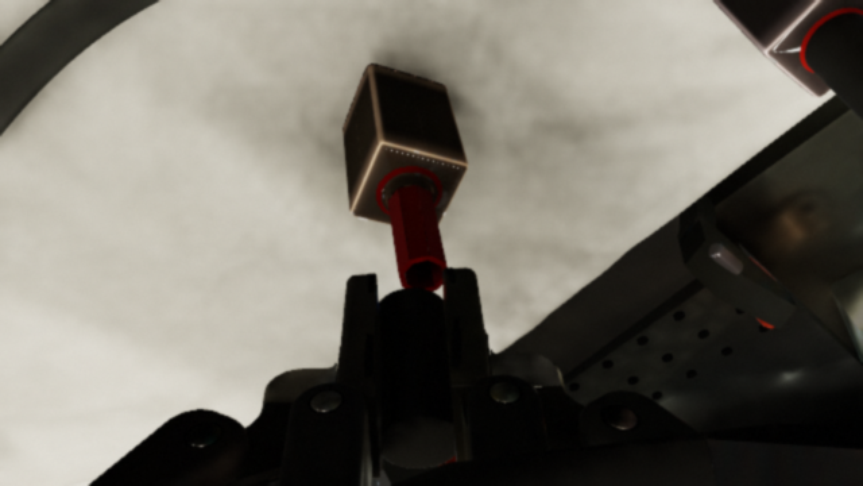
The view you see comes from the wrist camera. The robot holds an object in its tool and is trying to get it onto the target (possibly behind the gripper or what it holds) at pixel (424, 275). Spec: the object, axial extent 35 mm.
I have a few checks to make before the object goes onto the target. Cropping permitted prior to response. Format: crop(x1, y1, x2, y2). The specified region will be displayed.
crop(230, 130, 580, 480)
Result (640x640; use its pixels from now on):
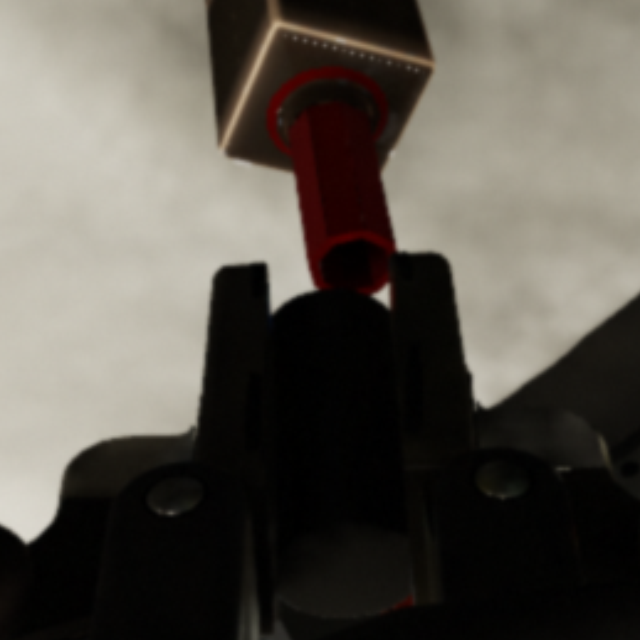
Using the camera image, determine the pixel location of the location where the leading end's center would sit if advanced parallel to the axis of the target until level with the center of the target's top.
[317, 252]
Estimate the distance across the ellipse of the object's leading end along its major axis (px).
137 px
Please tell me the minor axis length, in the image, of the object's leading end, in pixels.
96 px
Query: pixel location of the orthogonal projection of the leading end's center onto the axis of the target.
[369, 349]
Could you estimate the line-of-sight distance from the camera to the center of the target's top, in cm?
18.9 cm
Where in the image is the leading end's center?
[330, 336]
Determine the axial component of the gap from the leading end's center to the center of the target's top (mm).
15.3 mm
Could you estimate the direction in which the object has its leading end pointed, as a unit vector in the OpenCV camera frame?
[-0.07, -0.64, 0.76]
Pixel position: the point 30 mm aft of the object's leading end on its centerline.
[345, 535]
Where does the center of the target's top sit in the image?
[354, 265]
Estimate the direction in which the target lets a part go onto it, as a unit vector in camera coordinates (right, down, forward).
[-0.13, -0.66, 0.74]
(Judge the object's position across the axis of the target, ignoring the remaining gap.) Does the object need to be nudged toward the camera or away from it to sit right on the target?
Away from it
